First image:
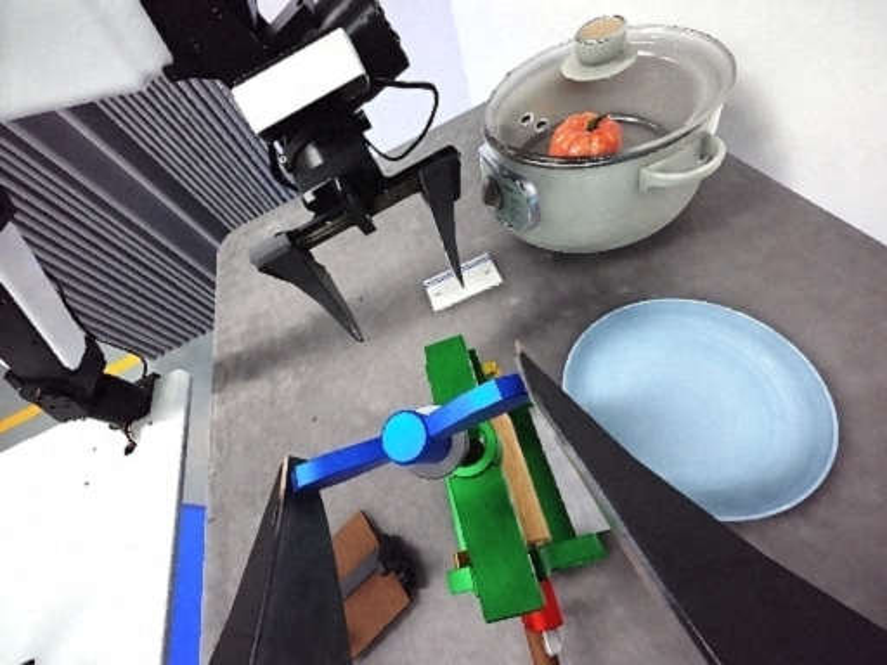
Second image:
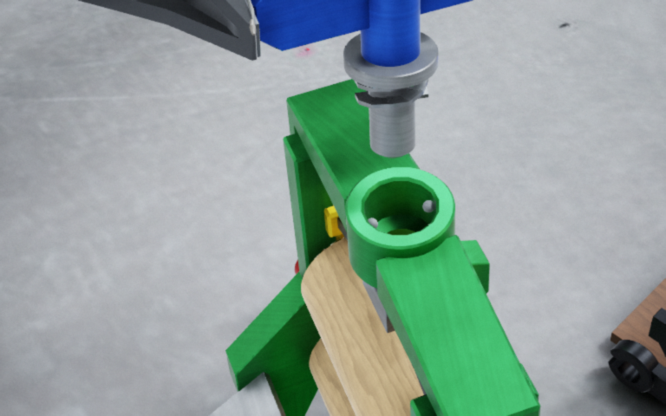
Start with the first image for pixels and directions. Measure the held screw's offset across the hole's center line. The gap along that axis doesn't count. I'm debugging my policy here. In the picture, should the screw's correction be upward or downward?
Upward
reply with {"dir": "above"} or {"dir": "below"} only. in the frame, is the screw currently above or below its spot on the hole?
{"dir": "below"}
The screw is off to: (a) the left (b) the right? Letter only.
b
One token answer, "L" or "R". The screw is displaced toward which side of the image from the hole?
R
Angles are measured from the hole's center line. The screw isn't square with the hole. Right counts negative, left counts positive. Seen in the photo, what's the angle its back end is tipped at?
2°
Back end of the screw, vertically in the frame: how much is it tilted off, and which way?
10°, down
